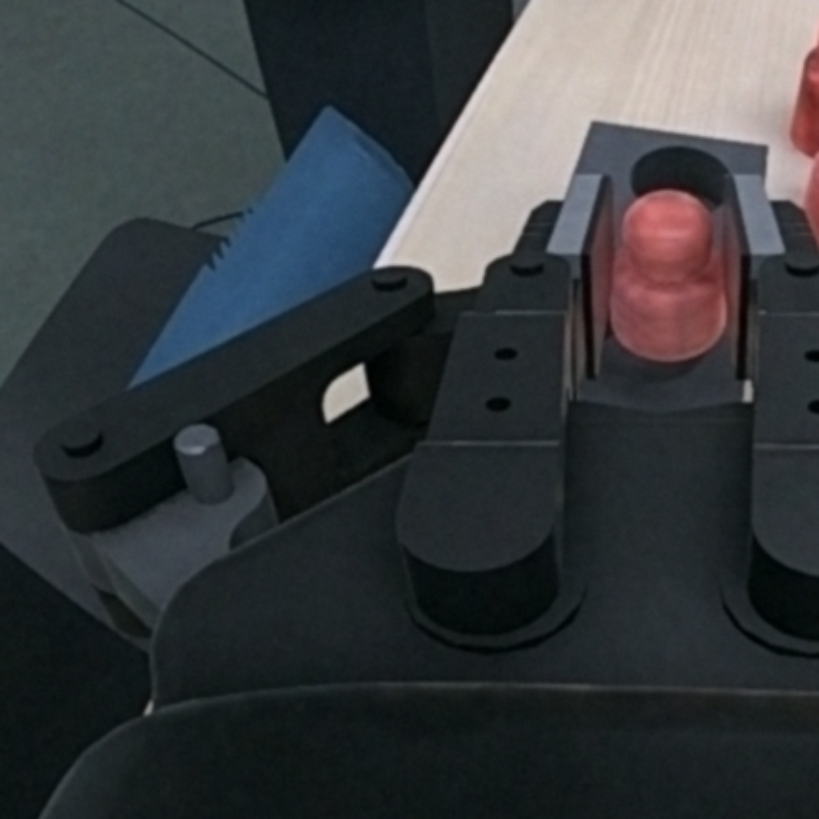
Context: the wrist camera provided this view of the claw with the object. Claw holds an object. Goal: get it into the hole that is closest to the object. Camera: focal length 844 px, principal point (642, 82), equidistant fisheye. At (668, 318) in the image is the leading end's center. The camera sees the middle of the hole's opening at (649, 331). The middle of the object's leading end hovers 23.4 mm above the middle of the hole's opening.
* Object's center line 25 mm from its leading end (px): (667, 228)
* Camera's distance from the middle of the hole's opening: 19.9 cm
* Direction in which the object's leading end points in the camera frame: [0.02, 0.84, 0.54]
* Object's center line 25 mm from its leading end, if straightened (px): (676, 235)
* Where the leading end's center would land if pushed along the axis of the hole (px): (661, 381)
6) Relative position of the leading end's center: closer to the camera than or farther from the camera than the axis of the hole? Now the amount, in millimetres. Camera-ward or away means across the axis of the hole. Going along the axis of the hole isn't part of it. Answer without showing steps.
Closer, 13.8 mm
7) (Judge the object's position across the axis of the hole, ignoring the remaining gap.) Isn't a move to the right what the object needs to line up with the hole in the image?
No
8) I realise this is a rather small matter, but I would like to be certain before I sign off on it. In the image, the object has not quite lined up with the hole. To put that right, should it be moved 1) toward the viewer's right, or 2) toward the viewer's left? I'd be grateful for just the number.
2
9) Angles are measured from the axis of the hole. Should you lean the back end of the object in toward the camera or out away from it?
toward
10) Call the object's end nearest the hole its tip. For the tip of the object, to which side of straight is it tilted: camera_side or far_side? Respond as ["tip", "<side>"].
["tip", "camera_side"]
